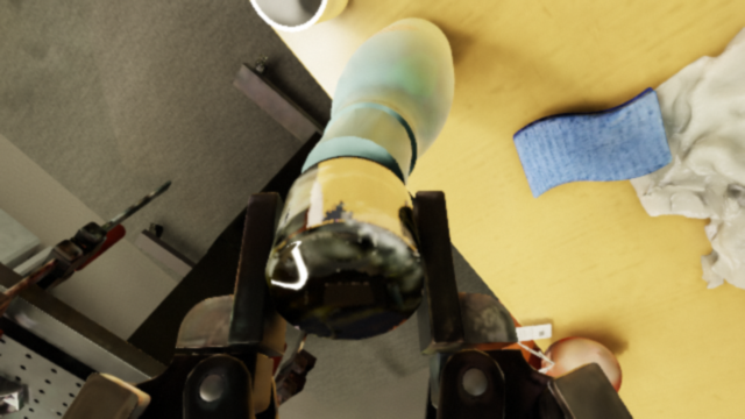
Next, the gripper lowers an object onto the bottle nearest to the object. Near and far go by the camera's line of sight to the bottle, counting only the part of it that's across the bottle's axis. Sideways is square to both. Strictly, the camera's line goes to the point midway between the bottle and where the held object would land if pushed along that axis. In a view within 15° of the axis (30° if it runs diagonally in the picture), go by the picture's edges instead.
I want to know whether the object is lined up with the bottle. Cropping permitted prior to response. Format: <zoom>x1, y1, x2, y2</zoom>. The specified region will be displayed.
<zoom>200, 110, 440, 350</zoom>
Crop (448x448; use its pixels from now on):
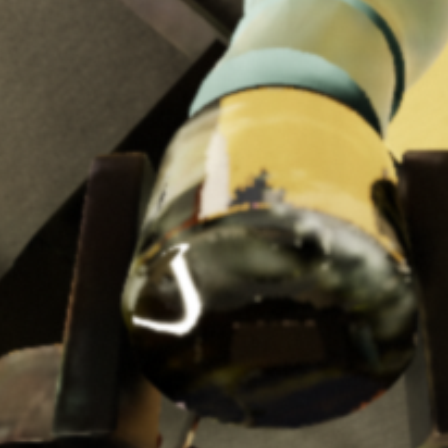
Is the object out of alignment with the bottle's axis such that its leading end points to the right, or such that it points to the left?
left
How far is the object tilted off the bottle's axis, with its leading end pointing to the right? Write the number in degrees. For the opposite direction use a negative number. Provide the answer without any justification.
-13
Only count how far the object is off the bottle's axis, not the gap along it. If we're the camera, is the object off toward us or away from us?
away from us
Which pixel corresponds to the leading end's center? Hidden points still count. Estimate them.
[278, 185]
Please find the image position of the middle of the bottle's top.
[284, 144]
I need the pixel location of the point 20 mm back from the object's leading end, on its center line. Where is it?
[277, 267]
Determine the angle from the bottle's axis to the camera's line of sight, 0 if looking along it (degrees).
29
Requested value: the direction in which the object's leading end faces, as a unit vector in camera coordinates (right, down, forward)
[-0.05, -0.56, 0.83]
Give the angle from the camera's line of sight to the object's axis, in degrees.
34
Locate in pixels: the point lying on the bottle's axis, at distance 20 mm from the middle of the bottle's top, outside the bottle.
[254, 207]
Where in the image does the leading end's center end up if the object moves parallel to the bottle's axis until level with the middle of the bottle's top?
[283, 174]
